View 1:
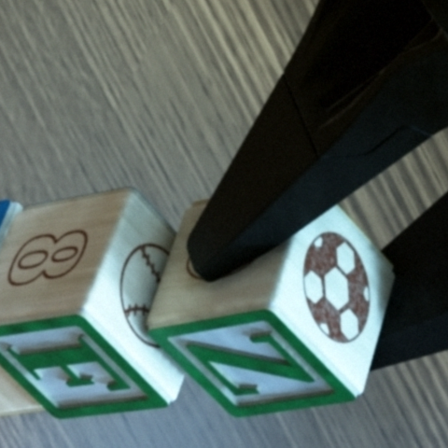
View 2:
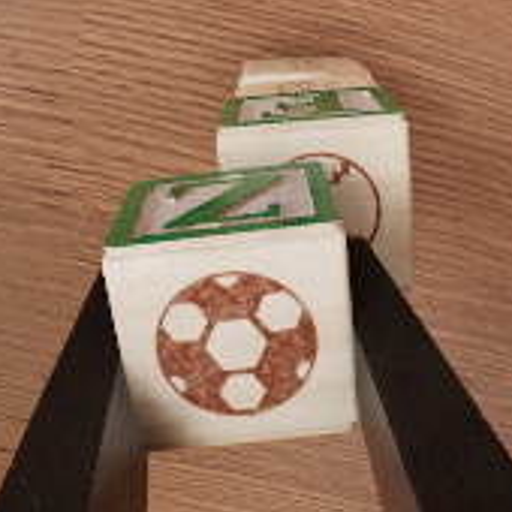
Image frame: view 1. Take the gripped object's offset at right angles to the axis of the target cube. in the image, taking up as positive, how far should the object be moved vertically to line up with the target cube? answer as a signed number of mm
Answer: +4.4 mm
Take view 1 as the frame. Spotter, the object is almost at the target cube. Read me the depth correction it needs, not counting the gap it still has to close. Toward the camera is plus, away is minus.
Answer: +14.0 mm
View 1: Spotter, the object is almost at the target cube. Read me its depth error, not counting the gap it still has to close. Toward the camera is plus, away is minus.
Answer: -14.0 mm
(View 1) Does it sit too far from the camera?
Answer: Yes.
